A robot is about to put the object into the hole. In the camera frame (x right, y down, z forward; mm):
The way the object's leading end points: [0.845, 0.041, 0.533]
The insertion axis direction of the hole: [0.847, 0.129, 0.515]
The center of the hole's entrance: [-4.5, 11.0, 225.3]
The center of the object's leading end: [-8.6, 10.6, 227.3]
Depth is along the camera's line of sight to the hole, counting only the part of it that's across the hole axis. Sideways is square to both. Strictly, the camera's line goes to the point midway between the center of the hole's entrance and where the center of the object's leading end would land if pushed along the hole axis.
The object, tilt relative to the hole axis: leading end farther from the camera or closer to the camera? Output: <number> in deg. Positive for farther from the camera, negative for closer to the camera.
1
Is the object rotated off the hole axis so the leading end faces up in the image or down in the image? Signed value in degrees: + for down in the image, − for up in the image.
-5
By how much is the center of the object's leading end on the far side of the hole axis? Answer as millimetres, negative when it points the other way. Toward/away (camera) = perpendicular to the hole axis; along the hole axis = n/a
3.8
